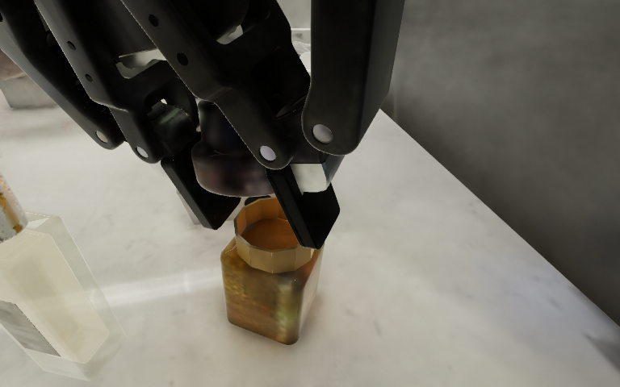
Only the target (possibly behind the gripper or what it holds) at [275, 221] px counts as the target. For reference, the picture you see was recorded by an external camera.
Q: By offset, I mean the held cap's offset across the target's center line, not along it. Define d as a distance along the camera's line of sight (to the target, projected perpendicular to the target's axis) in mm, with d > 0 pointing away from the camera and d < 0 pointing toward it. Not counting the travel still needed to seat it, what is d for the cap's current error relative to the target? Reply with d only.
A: -8.6

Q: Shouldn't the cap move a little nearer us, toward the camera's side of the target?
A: No

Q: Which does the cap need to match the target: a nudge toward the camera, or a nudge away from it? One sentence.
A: It needs a nudge away from the camera.

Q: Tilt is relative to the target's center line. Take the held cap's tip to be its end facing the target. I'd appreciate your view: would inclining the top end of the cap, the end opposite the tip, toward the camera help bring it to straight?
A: Yes

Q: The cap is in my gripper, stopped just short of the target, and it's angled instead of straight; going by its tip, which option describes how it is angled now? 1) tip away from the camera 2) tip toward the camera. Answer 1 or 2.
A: 2

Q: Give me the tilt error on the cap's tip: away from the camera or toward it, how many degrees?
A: Toward the camera, 14°

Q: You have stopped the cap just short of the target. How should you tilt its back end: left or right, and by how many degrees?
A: Right, 5°

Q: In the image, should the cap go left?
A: No
